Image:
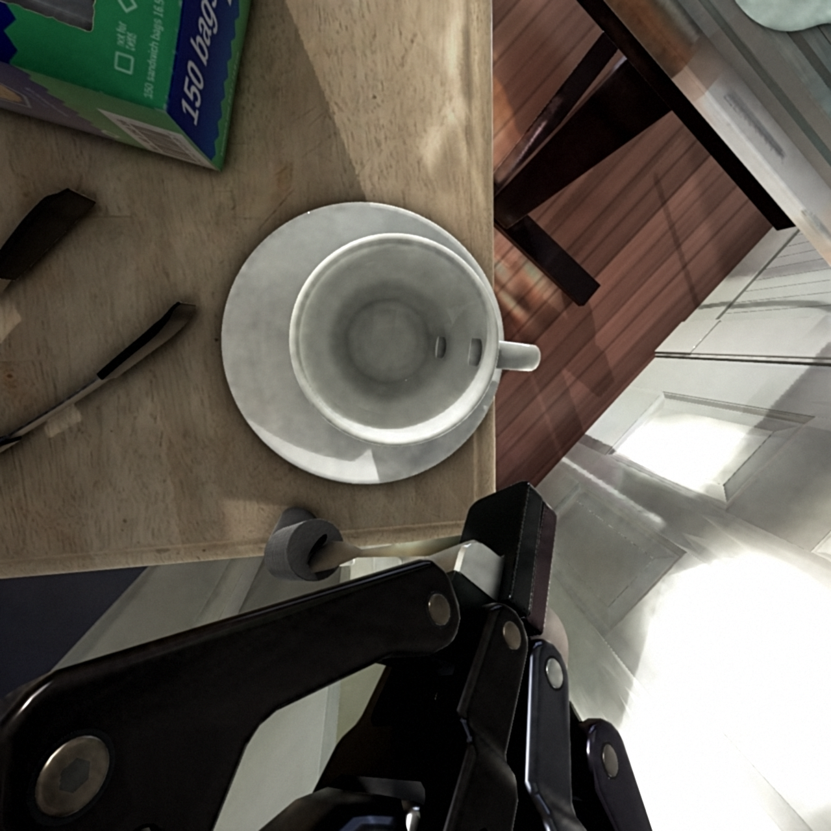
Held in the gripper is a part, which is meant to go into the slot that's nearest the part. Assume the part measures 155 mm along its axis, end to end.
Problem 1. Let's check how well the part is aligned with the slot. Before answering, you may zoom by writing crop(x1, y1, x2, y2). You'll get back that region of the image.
crop(270, 510, 370, 610)
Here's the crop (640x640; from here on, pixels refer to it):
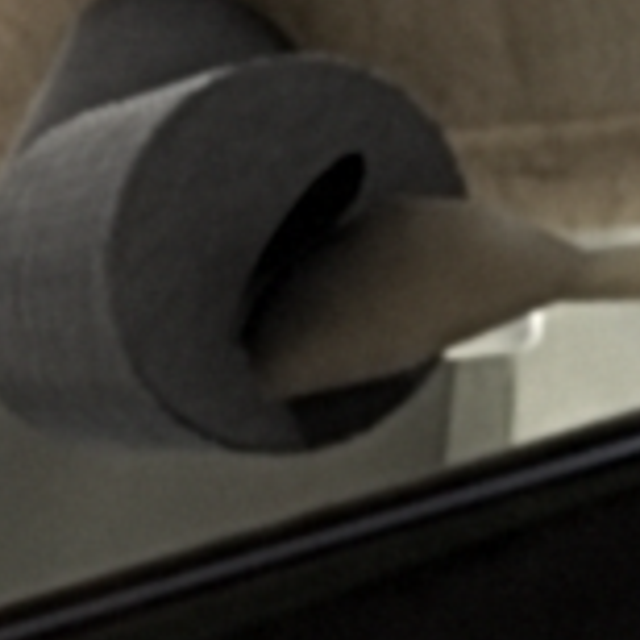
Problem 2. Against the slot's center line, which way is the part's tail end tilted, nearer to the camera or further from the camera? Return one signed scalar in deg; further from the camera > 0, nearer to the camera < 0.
-0.5
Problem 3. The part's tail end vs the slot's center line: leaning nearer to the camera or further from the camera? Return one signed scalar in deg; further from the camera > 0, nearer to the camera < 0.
-0.5
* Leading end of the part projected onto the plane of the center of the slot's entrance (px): [252, 303]
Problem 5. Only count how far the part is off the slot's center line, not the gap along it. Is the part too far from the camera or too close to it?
Too close to the camera, by 4.5 mm.
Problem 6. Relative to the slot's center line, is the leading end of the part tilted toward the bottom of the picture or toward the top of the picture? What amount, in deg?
Up, 0.5 degrees
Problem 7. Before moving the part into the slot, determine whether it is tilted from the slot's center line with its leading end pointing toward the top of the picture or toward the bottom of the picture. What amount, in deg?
Up, 0.5 degrees
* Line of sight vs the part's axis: 18.9 degrees
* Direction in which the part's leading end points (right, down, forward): [-0.53, 0.29, 0.80]
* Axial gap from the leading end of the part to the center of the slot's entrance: 3.3 mm
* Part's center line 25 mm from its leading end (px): [371, 293]
